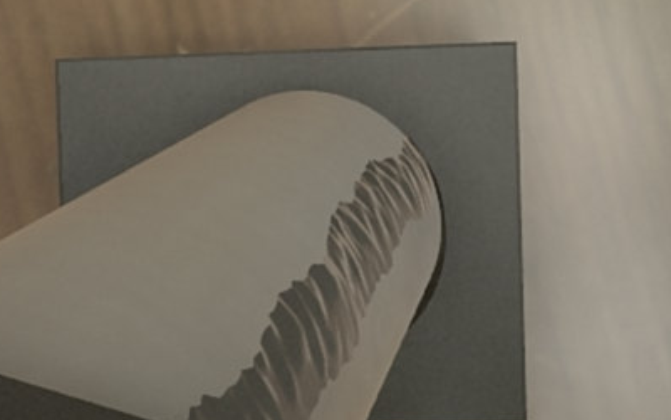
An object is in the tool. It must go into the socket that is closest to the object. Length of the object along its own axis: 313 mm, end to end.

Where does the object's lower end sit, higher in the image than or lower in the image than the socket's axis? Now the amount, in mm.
Higher, 3.1 mm

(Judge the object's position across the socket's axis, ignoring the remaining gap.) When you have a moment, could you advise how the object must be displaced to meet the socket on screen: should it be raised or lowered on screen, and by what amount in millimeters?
Lowered, 3.1 mm

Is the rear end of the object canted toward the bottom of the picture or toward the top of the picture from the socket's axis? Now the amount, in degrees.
Down, 10 deg

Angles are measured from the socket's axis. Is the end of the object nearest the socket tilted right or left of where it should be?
right

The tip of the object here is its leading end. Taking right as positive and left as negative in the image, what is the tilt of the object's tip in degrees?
9°

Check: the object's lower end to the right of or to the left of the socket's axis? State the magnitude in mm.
Left, 0.1 mm

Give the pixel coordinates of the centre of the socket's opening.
(310, 236)

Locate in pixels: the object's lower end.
(307, 222)

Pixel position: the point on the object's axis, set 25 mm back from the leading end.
(270, 262)

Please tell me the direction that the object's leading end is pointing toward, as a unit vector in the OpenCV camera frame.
[0.27, -0.19, 0.95]

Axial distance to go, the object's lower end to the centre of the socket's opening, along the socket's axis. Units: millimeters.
Can't tell exactly from nearly end-on: roughly 0 to 21 mm. A side view would help.

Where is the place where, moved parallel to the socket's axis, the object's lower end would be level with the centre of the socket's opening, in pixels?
(310, 219)

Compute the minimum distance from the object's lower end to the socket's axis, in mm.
3.1 mm
